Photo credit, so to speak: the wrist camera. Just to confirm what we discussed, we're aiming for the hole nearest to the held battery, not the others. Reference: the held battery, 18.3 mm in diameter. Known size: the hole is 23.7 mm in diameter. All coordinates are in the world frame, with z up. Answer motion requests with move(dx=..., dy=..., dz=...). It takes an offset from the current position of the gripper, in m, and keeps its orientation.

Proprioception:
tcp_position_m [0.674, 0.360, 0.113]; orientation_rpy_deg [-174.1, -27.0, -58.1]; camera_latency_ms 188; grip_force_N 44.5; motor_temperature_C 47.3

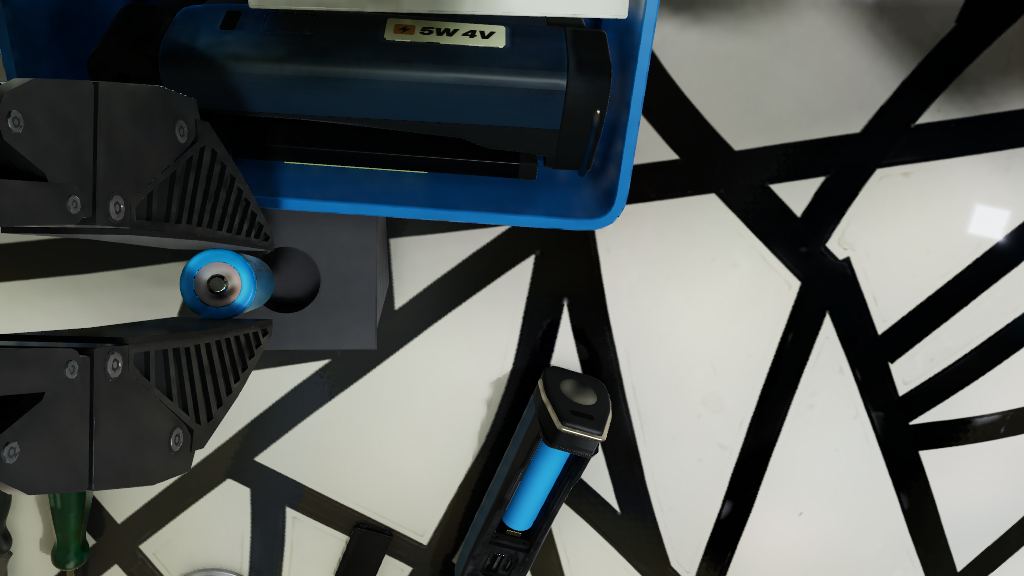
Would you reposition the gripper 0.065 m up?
move(dx=0.000, dy=0.000, dz=0.065)
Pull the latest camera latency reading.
188 ms
